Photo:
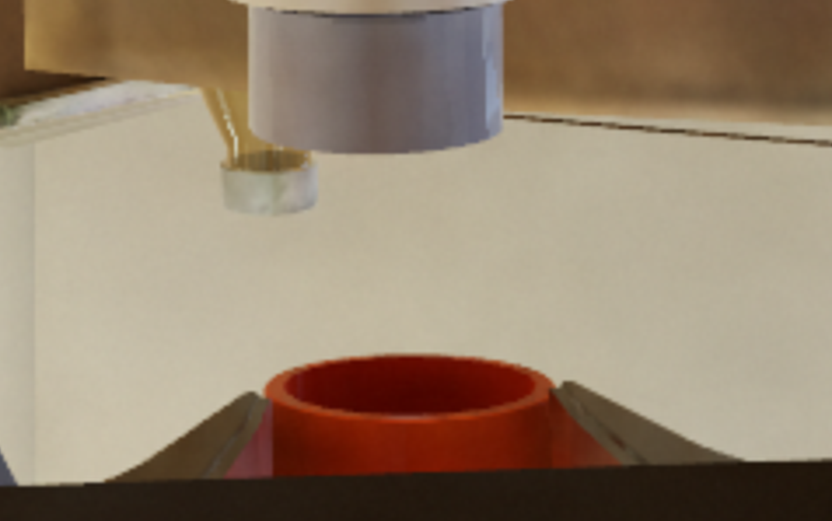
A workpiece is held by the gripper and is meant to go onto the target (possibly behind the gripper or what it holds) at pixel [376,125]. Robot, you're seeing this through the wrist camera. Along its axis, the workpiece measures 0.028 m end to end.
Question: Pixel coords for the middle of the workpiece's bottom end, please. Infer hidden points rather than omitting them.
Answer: (409, 383)

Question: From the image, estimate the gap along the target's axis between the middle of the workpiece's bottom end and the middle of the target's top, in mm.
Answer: 26

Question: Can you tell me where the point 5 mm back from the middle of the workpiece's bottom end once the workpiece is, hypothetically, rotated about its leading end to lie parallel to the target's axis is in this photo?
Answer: (410, 439)

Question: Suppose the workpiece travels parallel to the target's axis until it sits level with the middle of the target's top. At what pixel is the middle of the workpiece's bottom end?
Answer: (406, 101)

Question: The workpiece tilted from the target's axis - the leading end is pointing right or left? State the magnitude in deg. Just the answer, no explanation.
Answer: 0°

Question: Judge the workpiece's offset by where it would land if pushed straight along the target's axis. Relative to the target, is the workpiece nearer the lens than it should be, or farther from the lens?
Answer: Farther

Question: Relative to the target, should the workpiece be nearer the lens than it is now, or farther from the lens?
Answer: Nearer

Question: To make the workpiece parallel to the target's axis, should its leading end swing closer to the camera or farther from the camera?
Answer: closer

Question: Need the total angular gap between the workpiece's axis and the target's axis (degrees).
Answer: 8
